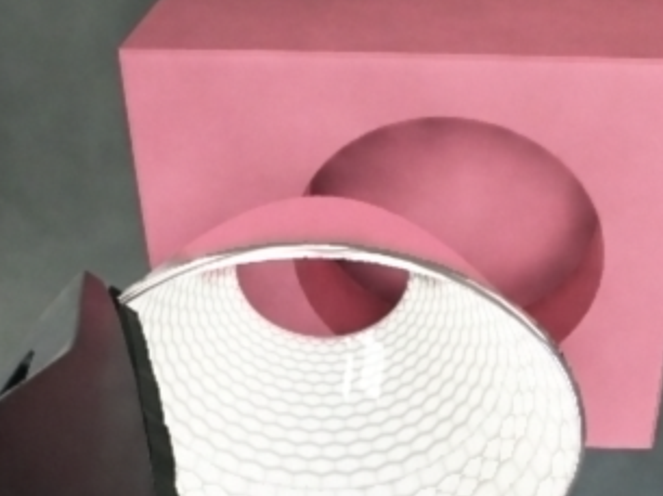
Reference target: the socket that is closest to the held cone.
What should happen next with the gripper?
Tilt the held cone's back end 9° left and 3° to the near side, pivoting on its leading end. Shift the held cone 19.6 mm right. Then guide it straight in.
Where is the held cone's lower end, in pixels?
[322, 272]
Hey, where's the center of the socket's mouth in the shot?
[446, 257]
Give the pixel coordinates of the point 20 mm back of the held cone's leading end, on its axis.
[319, 356]
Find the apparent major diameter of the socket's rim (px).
313
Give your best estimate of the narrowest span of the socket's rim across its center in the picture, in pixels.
260
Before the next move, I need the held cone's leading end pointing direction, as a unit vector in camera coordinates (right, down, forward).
[0.04, -0.51, 0.86]
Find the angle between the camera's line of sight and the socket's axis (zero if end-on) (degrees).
34
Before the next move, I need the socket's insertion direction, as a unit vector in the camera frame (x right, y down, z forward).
[0.19, -0.44, 0.88]
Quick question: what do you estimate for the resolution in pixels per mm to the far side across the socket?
4.9
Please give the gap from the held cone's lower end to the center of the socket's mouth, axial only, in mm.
12.4
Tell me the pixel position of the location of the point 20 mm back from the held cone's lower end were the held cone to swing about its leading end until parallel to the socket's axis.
[299, 348]
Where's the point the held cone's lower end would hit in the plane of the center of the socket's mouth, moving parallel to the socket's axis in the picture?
[334, 231]
